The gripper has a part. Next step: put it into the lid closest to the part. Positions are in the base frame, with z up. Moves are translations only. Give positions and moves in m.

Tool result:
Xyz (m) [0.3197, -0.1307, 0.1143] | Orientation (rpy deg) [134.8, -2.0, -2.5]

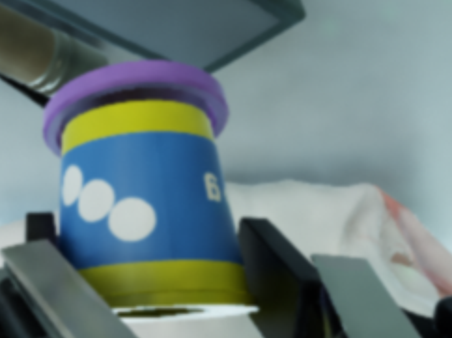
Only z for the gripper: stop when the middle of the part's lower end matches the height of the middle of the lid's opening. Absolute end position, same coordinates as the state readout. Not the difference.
[0.3197, -0.1307, 0.1095]

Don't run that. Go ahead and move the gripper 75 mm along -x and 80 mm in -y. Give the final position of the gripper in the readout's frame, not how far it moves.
[0.2447, -0.2107, 0.1143]
